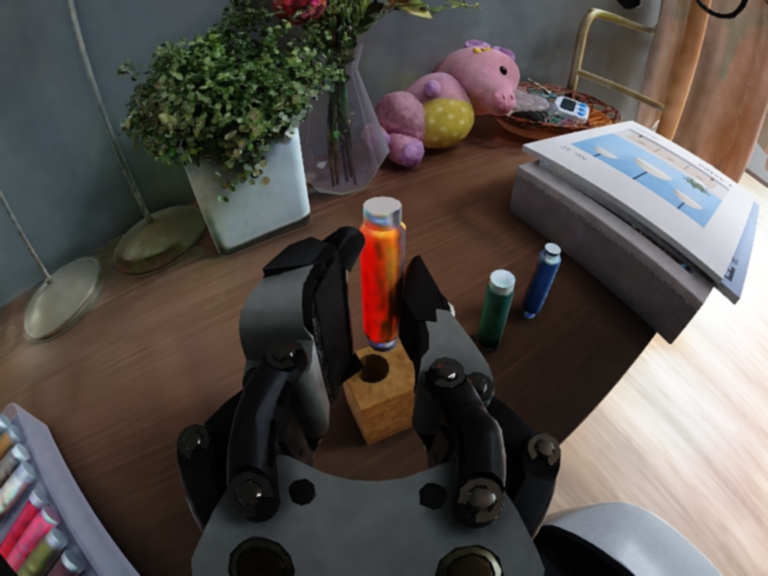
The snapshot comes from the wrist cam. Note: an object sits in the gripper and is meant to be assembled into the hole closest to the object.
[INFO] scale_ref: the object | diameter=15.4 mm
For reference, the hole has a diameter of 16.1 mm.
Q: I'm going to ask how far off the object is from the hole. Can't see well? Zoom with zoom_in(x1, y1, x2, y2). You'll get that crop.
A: zoom_in(240, 220, 460, 440)
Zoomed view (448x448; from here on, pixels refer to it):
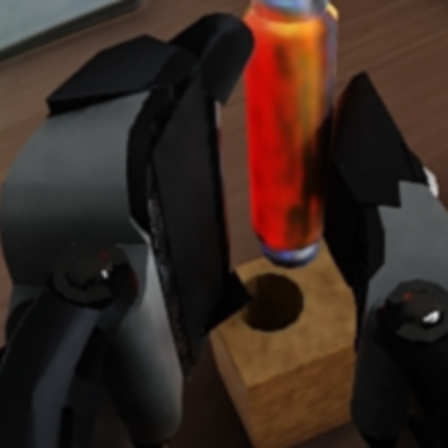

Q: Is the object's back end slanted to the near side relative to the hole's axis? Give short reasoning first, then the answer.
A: If it were straight, the object would be seen about 35° from end-on
It's seen about 42° from end-on
Its back end leans 42 - 35 = 7° to the far side, so its lower end points to the near side
So: No

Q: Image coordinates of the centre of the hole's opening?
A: (269, 301)

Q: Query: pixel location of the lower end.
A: (290, 246)

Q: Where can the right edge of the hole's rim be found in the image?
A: (304, 299)

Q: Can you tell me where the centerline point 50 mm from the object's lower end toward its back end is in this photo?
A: (290, 40)

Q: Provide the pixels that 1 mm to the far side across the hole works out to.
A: 3.7

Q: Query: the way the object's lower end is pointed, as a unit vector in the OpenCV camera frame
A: [0.00, 0.77, 0.64]

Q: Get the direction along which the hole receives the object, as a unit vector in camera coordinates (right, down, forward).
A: [0.02, 0.69, 0.72]

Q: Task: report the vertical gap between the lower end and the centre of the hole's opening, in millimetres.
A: 21.8 mm

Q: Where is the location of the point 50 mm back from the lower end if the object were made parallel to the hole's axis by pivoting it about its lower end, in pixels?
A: (282, 62)

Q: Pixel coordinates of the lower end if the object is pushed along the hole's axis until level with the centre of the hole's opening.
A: (293, 300)
